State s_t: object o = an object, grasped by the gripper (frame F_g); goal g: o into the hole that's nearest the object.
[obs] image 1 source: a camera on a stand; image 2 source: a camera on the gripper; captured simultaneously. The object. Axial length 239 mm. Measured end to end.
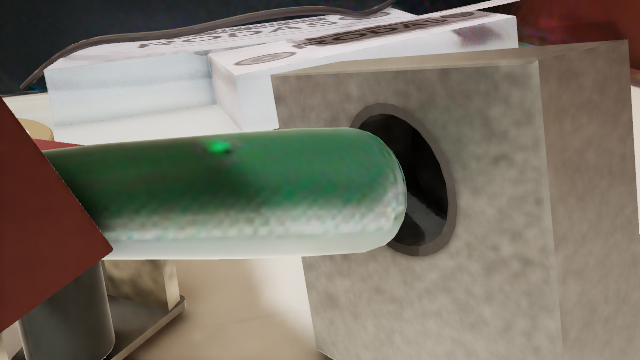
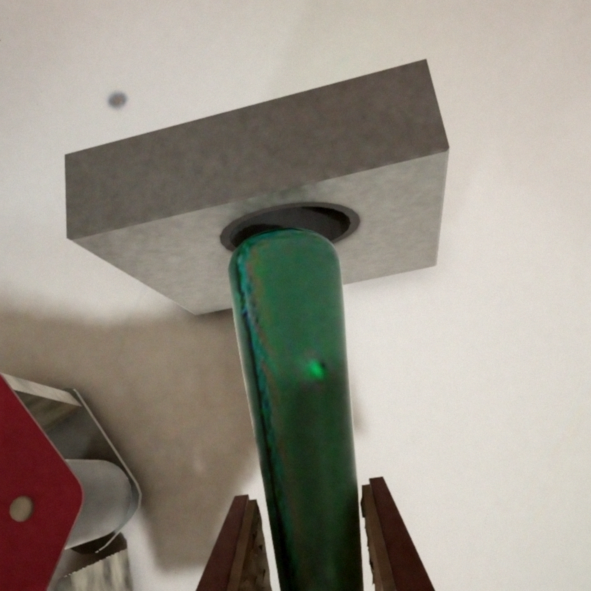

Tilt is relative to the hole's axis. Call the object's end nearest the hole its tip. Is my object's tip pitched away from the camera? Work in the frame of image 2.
Yes.
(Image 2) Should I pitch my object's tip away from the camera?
No.
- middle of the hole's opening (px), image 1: (395, 181)
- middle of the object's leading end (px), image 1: (371, 189)
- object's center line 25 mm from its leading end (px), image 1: (279, 194)
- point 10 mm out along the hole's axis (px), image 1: (361, 191)
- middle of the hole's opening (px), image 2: (290, 232)
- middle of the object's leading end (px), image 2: (282, 251)
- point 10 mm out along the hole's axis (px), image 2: (295, 264)
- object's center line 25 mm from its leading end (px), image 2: (291, 328)
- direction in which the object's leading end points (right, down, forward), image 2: [-0.11, -0.87, 0.49]
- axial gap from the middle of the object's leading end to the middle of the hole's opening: 4.7 mm
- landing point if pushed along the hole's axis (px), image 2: (280, 236)
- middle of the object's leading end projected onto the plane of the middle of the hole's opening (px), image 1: (387, 184)
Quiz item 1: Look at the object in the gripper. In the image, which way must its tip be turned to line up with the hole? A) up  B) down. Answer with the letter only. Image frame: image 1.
A
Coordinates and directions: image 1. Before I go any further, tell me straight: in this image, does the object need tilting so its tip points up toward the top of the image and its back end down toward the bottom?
Yes
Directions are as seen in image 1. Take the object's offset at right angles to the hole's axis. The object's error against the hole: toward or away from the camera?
Away
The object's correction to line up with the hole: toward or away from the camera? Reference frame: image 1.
Toward
